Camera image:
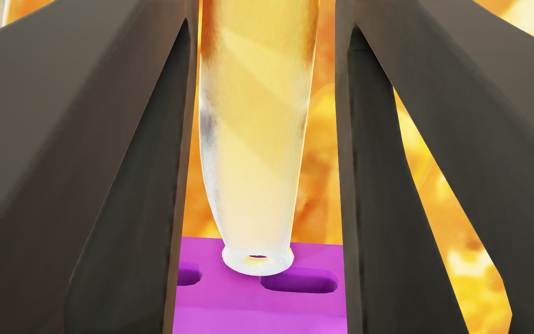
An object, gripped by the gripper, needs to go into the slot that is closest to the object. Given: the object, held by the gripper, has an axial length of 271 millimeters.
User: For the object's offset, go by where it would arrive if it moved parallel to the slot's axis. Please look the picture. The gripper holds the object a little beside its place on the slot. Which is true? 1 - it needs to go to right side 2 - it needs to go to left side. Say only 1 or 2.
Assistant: 1
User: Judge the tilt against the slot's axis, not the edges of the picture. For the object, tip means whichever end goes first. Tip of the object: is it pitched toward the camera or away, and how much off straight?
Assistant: Away, 12°
